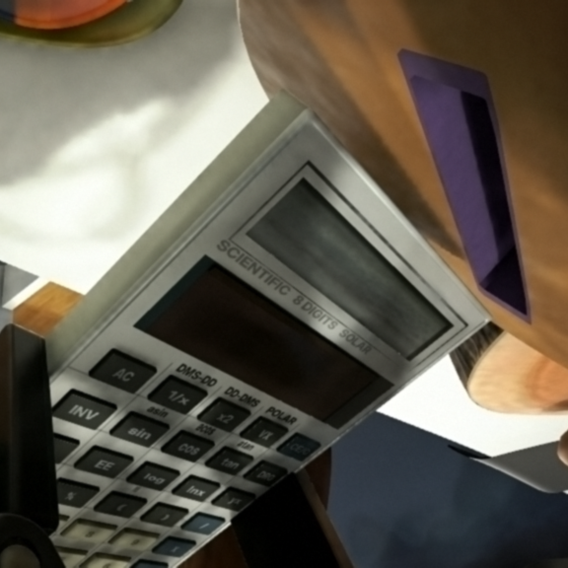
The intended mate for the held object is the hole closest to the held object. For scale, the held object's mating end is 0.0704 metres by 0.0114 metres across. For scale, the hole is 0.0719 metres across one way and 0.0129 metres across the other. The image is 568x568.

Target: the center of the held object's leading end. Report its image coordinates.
(408, 221)
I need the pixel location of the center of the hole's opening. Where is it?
(482, 223)
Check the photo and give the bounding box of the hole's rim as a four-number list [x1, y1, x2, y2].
[406, 70, 528, 317]
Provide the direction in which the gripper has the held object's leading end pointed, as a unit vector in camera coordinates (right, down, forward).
[0.70, -0.67, -0.27]
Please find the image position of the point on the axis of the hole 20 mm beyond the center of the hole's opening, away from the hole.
(407, 306)
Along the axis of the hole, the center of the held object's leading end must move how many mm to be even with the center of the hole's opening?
8.7 mm
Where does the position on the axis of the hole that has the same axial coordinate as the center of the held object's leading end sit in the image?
(449, 260)
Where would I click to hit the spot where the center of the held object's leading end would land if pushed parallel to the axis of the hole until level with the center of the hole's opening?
(441, 184)
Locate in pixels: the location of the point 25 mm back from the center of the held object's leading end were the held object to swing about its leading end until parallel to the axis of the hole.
(314, 325)
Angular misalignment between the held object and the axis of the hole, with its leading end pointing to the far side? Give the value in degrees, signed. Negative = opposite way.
-12.7
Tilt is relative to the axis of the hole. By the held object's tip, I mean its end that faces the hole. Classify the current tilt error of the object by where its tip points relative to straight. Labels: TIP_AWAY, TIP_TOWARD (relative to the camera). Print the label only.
TIP_TOWARD
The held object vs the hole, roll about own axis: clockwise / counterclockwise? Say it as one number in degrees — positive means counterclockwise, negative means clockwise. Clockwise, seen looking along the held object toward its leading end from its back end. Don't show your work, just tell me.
+10.0
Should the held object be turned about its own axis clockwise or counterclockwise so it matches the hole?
clockwise
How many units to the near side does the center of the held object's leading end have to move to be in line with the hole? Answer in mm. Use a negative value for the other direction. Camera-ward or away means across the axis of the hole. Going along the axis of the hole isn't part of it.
-2.8
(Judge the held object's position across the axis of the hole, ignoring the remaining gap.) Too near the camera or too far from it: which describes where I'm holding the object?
Too near the camera.
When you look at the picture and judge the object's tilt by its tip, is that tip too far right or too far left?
The tip is too far right.
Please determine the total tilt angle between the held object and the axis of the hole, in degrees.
14.5
